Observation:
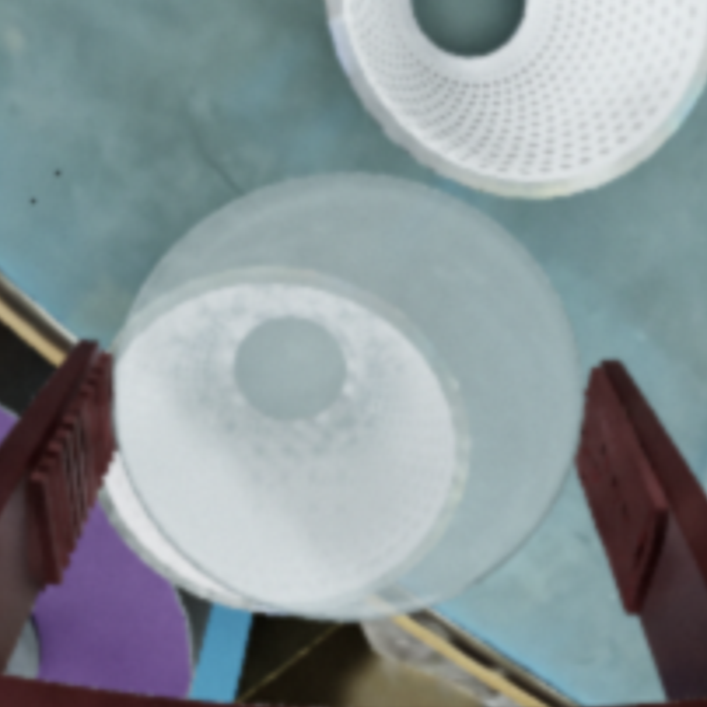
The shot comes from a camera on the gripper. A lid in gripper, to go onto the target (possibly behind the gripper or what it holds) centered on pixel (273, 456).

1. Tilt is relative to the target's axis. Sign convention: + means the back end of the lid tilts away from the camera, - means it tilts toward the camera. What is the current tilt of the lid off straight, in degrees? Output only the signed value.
-6
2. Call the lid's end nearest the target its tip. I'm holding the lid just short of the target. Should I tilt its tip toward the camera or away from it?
Toward the camera.
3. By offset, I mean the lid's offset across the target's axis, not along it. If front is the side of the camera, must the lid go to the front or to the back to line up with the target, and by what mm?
To the back, 16.3 mm.
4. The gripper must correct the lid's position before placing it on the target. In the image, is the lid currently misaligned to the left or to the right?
To the right
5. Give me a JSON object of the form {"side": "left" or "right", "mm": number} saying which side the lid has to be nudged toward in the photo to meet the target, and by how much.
{"side": "left", "mm": 12.8}
